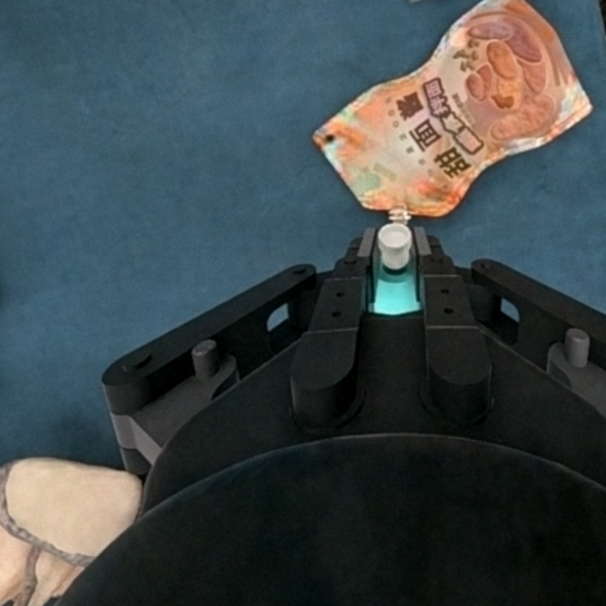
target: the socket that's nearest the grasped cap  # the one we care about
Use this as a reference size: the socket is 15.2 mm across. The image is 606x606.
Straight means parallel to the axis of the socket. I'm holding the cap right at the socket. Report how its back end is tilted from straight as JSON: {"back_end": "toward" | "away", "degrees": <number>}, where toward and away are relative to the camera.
{"back_end": "toward", "degrees": 13.4}

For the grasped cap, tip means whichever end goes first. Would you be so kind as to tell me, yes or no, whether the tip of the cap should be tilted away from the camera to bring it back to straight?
No

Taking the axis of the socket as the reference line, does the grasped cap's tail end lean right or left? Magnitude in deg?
Left, 0.5°

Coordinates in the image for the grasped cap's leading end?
(395, 258)

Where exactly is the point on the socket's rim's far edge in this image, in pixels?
(395, 257)

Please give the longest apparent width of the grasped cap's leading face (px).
26 px

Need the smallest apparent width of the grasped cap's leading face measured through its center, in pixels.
22 px

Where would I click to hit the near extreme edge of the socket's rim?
(396, 275)

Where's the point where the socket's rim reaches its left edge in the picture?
(382, 266)

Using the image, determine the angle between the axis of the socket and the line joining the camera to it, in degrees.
49.5°

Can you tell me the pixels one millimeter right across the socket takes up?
1.7

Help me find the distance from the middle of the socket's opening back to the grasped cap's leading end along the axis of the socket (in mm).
8.3 mm

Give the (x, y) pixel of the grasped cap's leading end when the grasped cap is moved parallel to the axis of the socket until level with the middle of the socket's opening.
(395, 270)
